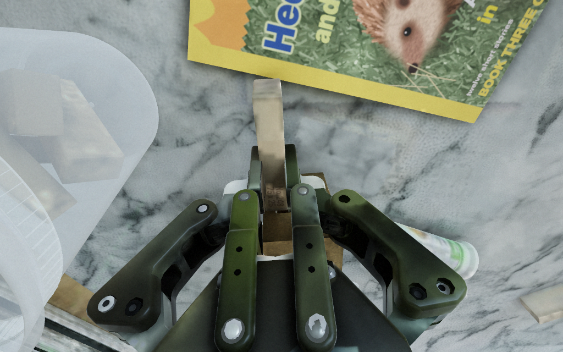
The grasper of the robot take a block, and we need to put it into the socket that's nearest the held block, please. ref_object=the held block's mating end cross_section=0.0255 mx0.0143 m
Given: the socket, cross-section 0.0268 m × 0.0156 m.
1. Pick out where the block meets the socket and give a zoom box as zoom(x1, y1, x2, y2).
zoom(170, 10, 410, 250)
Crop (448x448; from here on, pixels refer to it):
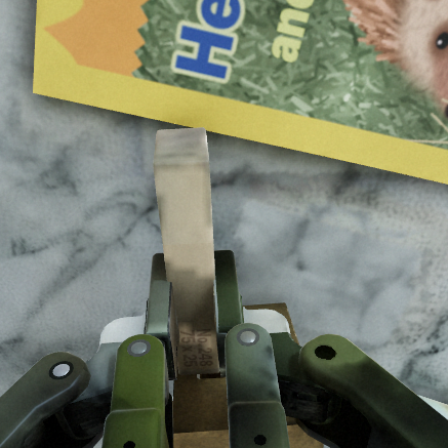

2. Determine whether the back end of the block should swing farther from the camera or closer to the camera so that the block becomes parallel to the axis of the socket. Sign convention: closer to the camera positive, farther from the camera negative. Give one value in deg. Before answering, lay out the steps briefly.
Leading end at (198, 350)
50 mm back along its center line: (187, 227)
If it were straight, that would be at (186, 218)
The difference has a component of 8.0 px closer to the camera
At about 1.19 px/mm, that's 8.0 / 1.19 = 6.7 mm
Its back end leans asin(6.7 / 50) = 8° that way, so its leading end points farther from the camera
So: -8

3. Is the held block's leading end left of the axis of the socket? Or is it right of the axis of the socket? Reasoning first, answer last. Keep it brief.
Leading end at (198, 350), socket at (218, 355)
Gap along the axis ≈ 2.6 mm
Pushed straight in, it lands at (199, 355)
Its miss has a component of 19.0 px left
Scale that way ≈ 2.76 px/mm
Offset = 19.0 / 2.76 = 6.9 mm
So: Left
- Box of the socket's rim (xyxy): [196, 333, 242, 379]
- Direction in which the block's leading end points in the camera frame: [0.05, 0.78, 0.62]
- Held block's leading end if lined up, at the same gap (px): (217, 349)
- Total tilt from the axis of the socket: 8°
